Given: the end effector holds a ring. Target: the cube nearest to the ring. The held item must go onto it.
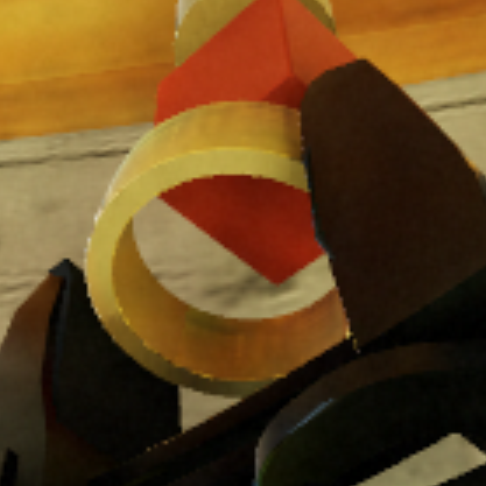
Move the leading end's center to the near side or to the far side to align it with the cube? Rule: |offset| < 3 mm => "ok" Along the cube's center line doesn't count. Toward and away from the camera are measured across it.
ok

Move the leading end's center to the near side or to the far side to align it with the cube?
near side

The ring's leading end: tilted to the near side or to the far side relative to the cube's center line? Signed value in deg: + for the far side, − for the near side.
10

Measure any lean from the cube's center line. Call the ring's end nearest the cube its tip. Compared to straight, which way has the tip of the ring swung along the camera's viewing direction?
Away from the camera

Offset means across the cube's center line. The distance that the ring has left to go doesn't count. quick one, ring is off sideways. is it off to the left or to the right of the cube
to the left

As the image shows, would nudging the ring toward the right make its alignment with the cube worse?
No
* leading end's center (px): (245, 228)
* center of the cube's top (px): (284, 191)
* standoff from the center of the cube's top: 6 mm
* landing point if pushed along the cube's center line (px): (244, 202)
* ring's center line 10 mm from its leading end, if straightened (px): (247, 275)
